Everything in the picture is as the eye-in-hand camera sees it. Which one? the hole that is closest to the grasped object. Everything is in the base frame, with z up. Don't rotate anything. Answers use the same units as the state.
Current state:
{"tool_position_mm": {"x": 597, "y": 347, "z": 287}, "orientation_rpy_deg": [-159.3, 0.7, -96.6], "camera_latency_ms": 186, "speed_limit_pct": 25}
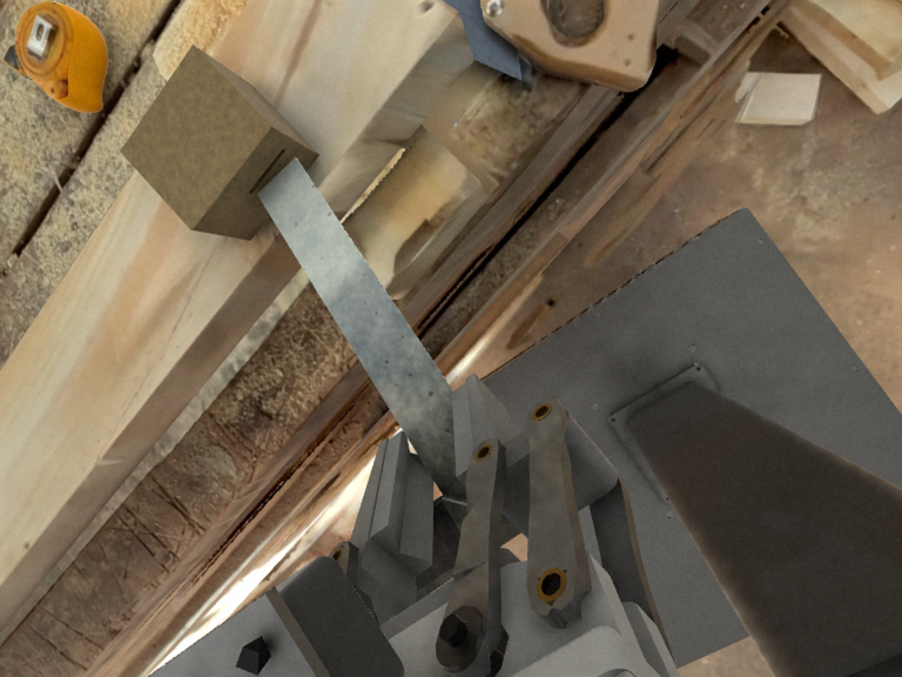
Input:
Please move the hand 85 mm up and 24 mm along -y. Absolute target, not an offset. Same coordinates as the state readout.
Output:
{"x": 597, "y": 323, "z": 372}
